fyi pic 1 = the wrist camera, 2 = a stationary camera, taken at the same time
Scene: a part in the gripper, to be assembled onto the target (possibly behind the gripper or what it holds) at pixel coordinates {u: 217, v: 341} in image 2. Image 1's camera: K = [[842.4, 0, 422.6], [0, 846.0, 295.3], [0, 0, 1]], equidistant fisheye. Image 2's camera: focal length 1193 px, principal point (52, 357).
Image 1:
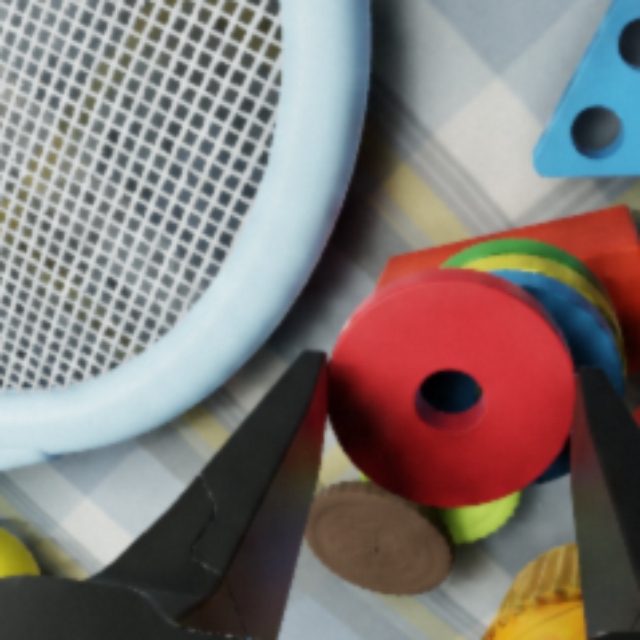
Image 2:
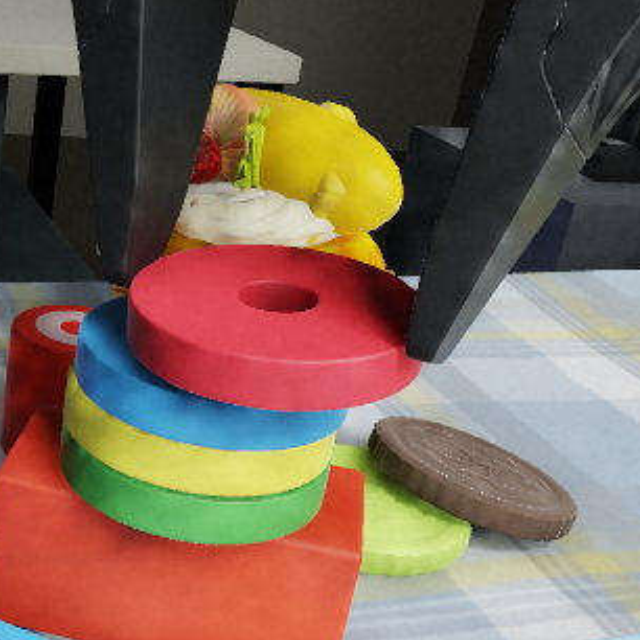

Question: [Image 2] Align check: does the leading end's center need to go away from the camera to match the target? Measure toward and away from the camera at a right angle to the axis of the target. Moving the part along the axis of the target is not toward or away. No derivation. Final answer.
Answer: Yes

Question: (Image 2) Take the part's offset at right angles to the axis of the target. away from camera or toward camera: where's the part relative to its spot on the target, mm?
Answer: toward camera, 6.8 mm

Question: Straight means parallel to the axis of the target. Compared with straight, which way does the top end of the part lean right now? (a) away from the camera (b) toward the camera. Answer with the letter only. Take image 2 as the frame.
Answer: b

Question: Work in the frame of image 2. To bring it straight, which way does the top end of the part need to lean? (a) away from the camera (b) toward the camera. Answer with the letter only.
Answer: a

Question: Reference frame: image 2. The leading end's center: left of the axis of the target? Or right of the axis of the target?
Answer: Right

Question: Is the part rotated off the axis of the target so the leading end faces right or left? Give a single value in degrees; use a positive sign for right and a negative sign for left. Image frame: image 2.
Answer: 4

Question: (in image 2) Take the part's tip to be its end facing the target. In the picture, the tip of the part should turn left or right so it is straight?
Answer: left
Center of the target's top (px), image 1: (506, 393)
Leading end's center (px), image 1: (451, 383)
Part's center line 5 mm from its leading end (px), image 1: (450, 395)
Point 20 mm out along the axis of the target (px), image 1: (502, 453)
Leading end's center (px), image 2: (272, 343)
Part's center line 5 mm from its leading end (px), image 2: (275, 313)
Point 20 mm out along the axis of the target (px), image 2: (238, 220)
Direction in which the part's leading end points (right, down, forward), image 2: [-0.02, 0.90, 0.44]
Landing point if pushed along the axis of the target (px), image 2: (267, 367)
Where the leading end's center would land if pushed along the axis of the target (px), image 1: (453, 372)
